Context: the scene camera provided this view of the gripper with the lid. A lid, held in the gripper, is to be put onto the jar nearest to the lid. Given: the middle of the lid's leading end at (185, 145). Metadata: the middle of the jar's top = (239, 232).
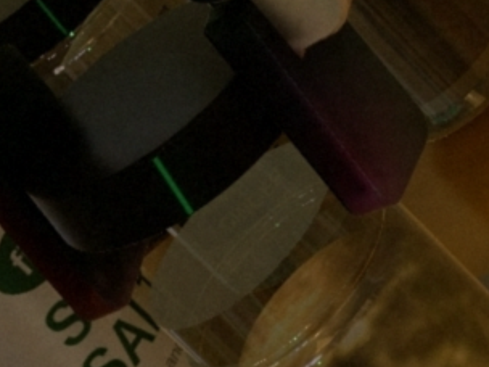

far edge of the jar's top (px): (205, 199)
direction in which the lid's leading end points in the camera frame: [0.54, 0.73, 0.42]

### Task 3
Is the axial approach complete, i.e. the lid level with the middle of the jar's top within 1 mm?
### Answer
no
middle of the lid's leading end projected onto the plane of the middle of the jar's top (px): (266, 222)
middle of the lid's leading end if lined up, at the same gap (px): (158, 156)

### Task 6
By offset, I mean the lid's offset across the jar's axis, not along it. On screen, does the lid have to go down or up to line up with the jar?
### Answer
Down

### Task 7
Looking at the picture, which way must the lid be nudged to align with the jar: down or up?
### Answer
Down

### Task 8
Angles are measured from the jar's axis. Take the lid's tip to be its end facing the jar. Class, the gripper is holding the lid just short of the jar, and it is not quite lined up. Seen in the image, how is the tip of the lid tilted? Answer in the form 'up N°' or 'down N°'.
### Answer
down 6.9°

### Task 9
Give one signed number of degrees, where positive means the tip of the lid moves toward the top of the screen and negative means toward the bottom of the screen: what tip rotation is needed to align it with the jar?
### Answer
6.9

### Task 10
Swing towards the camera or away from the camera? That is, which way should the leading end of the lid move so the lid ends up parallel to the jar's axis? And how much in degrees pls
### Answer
towards, 1.3 deg

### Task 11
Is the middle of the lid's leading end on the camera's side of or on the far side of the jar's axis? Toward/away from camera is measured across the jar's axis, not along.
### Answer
camera's side

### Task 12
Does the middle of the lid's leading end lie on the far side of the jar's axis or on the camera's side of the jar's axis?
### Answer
camera's side
